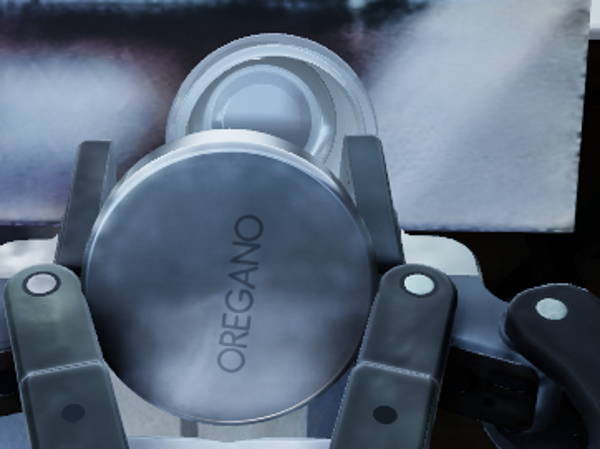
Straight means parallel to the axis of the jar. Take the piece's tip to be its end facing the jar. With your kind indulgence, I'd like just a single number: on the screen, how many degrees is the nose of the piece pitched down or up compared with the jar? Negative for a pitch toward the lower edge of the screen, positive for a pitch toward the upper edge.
+5°

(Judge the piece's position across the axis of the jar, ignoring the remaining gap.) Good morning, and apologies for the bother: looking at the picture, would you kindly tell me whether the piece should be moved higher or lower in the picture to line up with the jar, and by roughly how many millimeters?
Higher, by 16.3 mm

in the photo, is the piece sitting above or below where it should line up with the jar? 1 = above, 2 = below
2

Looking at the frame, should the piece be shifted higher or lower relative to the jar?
Higher

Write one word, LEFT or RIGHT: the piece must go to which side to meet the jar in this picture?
RIGHT
